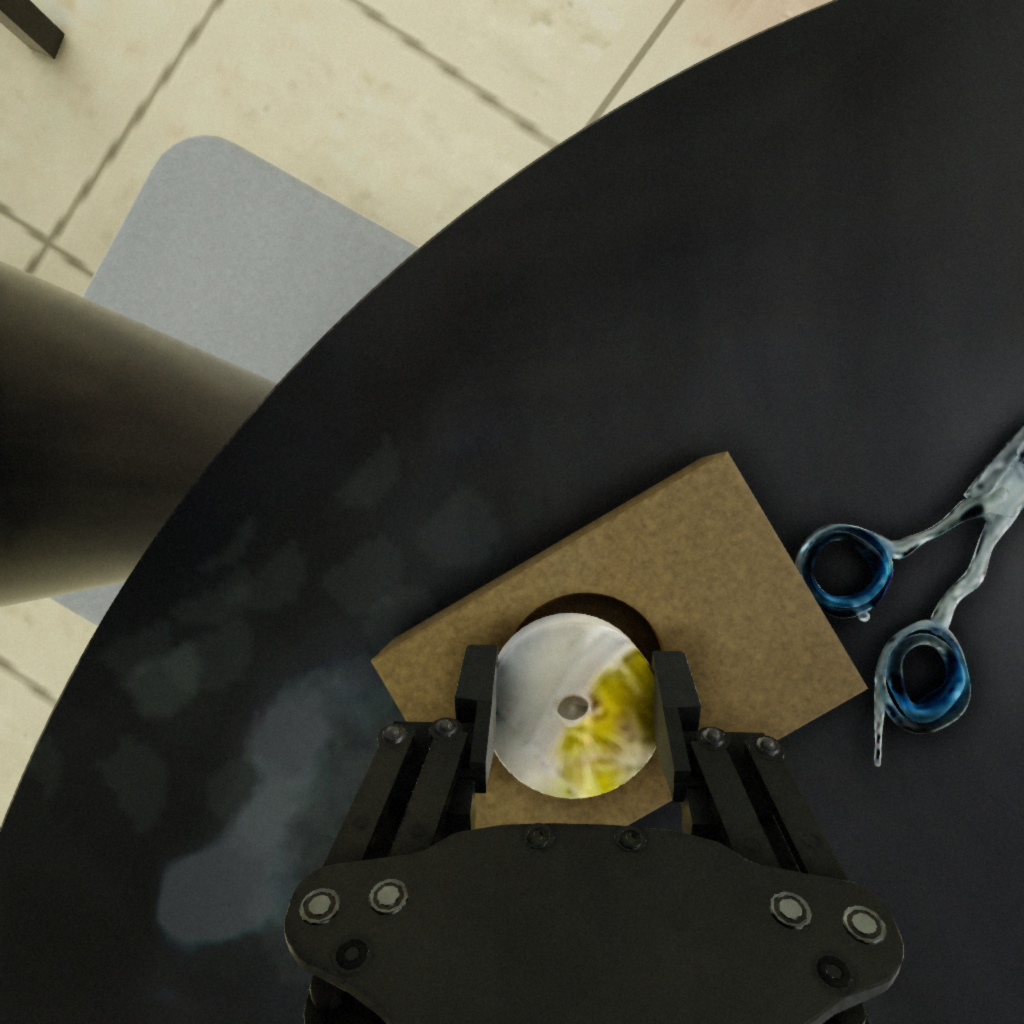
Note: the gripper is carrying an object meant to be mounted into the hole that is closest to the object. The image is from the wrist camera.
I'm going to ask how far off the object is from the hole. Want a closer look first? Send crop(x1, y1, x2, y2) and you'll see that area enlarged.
crop(400, 530, 740, 870)
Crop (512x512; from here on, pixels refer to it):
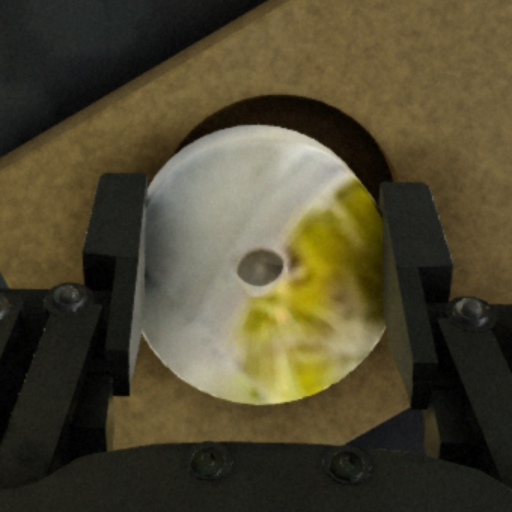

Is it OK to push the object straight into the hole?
No. Shift the object 4.1 mm to the right and 4.4 mm toward the top of the picture. Then push it straight in.

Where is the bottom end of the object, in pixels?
(256, 246)

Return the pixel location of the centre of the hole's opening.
(280, 218)

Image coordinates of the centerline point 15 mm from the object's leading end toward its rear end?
(260, 268)

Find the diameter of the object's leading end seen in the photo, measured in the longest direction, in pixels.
247 px

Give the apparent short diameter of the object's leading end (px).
241 px

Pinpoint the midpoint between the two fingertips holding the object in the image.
(262, 225)

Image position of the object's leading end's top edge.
(256, 123)

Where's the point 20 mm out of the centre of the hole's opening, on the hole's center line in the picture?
(288, 248)

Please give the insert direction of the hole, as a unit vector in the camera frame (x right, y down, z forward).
[0.03, -0.02, 1.00]

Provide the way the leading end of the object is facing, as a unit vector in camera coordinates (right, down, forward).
[0.03, 0.00, 1.00]

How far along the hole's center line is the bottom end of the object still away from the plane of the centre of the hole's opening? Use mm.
Hard to tell when looking along the axis: probably 0 to 12 mm. A side view would settle it.

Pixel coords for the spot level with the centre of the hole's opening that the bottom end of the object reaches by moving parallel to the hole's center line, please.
(256, 245)
